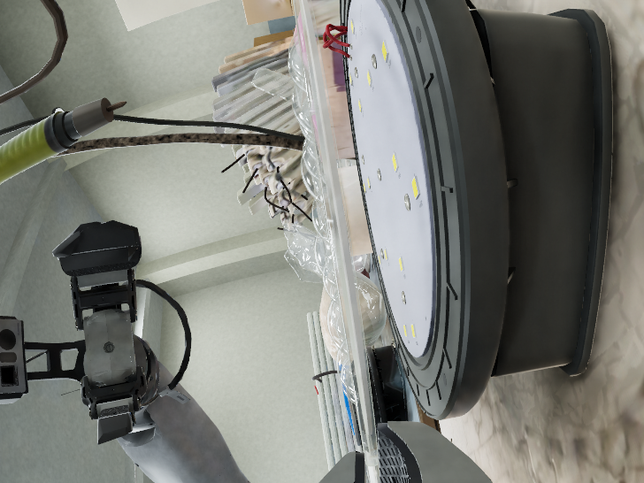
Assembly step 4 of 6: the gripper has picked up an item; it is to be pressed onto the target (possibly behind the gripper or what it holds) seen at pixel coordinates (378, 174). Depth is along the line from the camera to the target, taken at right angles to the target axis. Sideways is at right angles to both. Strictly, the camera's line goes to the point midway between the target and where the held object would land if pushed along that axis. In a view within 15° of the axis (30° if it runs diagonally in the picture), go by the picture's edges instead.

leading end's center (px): [337, 216]
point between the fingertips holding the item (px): [372, 455]
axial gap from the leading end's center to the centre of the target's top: 19.5 mm
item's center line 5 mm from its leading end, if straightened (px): [324, 218]
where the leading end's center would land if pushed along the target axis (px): [384, 208]
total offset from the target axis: 14.8 mm
